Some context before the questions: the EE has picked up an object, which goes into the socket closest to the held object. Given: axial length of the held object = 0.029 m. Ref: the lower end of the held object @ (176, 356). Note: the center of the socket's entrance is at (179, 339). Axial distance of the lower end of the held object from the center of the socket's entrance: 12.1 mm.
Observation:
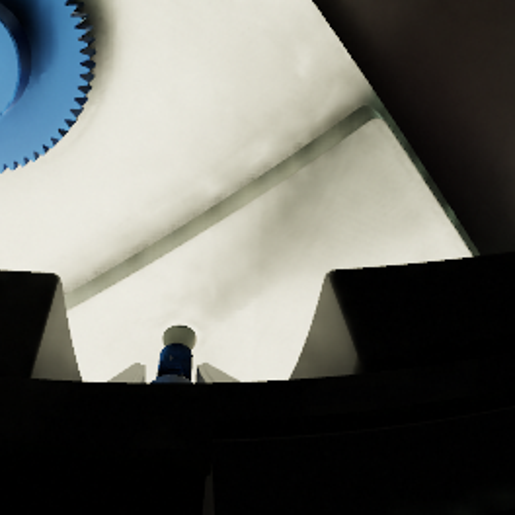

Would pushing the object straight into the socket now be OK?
No. Swing the object's tail end 5° farther from the camera, pivoting on its leading end. Move the object 2 mm farther from the camera. Then slide it straight in.

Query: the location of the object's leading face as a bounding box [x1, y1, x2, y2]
[159, 341, 192, 369]

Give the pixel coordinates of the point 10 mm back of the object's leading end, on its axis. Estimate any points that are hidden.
(174, 375)

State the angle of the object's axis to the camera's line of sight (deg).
28°

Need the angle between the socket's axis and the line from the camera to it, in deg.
32°

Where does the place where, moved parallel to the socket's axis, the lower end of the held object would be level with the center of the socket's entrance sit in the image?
(179, 332)

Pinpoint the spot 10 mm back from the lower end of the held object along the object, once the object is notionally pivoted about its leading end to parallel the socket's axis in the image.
(173, 378)

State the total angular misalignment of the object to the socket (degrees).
5°
